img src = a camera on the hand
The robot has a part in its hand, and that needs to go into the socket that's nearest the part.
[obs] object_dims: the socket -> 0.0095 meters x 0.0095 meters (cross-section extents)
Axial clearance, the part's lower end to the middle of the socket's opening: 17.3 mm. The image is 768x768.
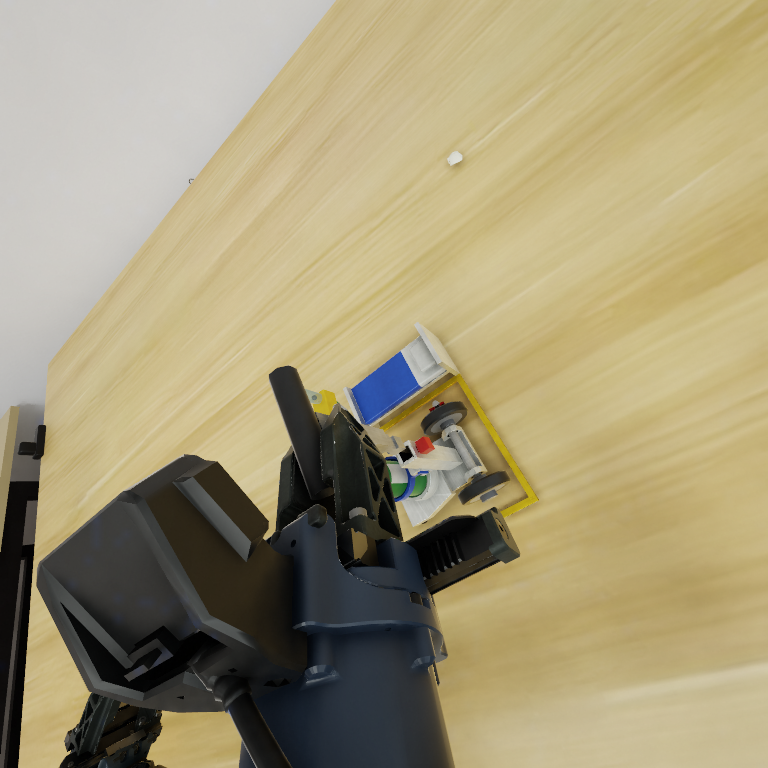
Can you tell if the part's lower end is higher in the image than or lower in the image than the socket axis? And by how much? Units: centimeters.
Higher, 0.45 cm
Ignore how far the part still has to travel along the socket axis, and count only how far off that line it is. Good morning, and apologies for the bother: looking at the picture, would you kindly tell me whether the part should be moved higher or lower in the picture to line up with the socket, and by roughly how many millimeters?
Lower, by 4.5 mm
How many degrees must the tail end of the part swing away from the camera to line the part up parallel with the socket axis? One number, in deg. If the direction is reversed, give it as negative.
+5
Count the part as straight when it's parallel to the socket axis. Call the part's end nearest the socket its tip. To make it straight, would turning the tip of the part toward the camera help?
Yes
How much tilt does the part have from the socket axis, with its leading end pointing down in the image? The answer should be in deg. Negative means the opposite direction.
+1
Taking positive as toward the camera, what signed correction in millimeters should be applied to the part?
-5.4 mm
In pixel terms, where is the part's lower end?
(400, 446)
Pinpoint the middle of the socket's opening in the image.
(404, 453)
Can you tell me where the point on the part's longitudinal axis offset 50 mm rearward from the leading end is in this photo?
(363, 439)
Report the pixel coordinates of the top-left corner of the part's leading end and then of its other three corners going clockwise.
(393, 444), (401, 439), (406, 448), (398, 454)
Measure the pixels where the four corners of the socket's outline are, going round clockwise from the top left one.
(396, 451), (407, 444), (413, 456), (402, 463)
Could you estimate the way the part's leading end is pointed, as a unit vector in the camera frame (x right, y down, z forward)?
[0.45, 0.23, 0.86]
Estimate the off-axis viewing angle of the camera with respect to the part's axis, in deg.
25°
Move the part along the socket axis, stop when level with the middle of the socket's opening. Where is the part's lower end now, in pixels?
(411, 448)
